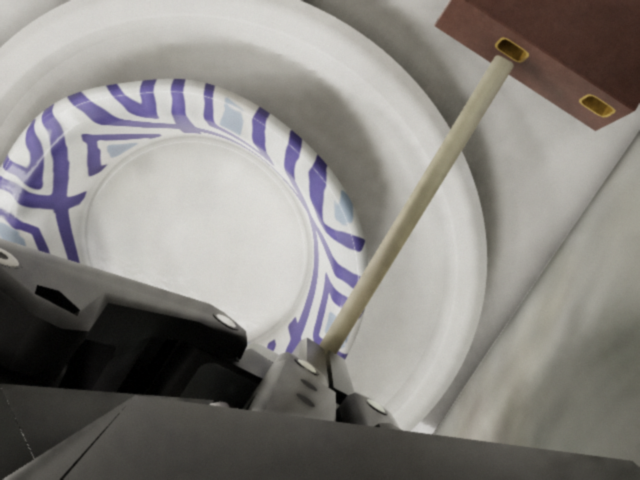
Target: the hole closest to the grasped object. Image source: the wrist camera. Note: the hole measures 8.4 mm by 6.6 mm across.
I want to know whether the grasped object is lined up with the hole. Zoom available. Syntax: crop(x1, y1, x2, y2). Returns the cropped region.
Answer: crop(440, 10, 560, 130)
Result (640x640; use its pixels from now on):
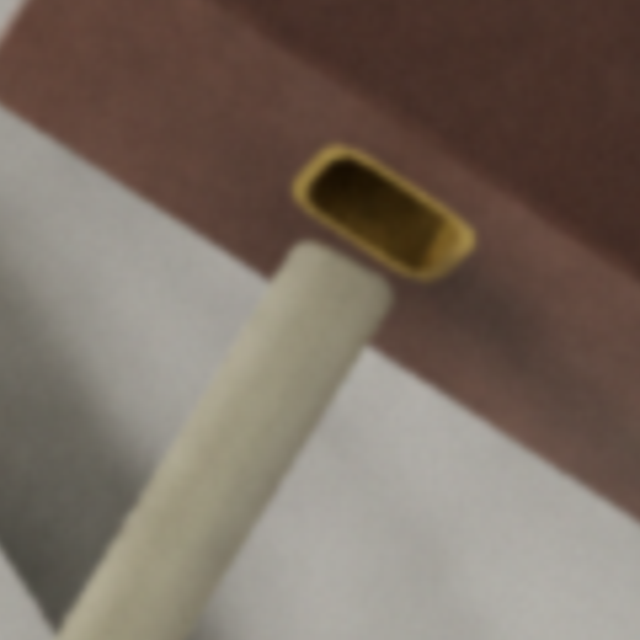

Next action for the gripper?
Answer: Twist the grasped object 8° clockwise, as seen from its back end. Then slide it straight in.

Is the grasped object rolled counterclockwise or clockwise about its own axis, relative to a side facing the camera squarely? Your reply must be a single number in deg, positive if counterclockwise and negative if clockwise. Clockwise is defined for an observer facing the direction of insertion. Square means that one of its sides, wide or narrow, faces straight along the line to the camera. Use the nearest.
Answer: 0

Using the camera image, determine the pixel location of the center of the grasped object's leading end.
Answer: (342, 276)

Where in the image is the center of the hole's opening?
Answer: (382, 214)

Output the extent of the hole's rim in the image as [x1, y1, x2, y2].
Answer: [306, 157, 460, 270]

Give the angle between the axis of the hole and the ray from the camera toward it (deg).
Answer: 59°

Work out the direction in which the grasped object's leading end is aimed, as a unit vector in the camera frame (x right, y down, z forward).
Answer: [0.53, -0.83, 0.15]

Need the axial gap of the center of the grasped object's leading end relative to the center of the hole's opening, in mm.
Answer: 4.5 mm

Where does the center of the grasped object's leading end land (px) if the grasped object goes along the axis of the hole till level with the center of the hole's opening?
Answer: (381, 211)

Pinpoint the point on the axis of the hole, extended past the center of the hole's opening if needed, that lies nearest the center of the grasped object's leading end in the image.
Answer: (343, 279)
